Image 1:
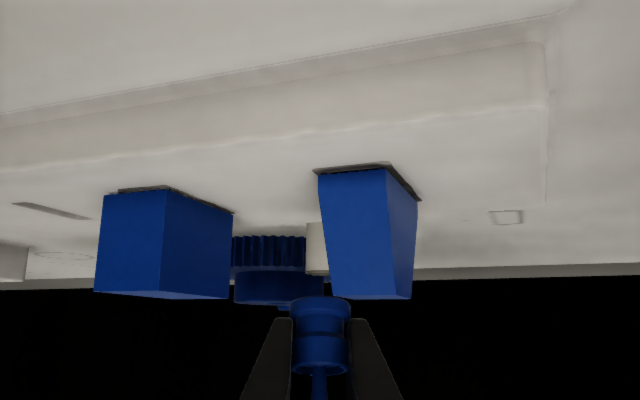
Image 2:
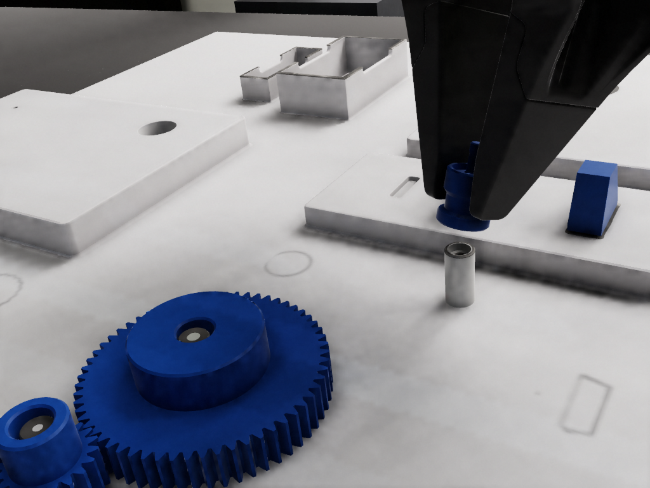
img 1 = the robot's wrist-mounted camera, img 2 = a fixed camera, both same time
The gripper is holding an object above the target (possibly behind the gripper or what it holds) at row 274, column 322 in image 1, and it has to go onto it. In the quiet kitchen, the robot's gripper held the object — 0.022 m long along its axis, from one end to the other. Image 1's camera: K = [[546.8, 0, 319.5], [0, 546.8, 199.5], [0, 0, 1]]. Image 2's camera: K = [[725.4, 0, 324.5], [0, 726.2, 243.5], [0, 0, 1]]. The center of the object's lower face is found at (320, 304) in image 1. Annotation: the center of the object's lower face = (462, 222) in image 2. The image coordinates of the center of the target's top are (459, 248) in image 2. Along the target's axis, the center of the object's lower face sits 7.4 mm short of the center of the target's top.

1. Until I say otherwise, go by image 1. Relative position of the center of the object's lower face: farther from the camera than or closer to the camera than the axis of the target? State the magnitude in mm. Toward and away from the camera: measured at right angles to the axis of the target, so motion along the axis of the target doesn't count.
1.6 mm closer
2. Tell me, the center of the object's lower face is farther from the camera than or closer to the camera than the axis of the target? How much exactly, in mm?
1.6 mm closer
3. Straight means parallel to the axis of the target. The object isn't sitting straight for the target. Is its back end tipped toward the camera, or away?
Toward
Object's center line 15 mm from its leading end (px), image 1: (319, 369)
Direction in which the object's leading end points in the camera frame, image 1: [0.01, -0.87, 0.48]
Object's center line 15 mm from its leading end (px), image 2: (472, 169)
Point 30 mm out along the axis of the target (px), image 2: (458, 147)
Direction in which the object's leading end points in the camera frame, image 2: [-0.12, 0.93, 0.36]
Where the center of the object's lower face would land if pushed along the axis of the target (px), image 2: (462, 246)
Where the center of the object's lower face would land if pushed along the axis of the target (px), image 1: (320, 273)
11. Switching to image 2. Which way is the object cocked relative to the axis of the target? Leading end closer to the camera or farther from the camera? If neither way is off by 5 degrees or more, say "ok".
Closer
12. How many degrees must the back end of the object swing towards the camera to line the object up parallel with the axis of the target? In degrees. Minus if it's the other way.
11.2
